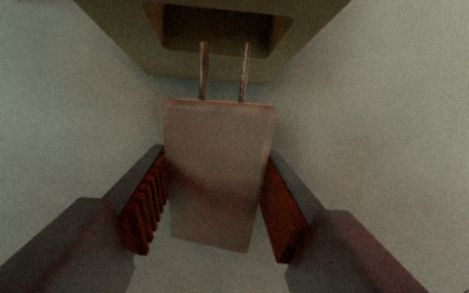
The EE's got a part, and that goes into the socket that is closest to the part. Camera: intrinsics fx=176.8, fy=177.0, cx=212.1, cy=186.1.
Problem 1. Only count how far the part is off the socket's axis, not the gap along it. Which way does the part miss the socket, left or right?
right
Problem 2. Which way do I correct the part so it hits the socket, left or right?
left
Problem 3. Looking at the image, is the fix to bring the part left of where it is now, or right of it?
The fix is to bring it left.
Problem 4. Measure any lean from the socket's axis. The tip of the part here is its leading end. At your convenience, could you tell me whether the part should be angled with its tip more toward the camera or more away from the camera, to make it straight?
Away
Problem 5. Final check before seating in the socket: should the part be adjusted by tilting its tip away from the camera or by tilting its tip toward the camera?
It should be adjusted by tilting its tip 12.4° away from the camera.
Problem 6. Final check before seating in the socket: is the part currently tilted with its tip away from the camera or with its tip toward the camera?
It is tilted with its tip 12.4° toward the camera.
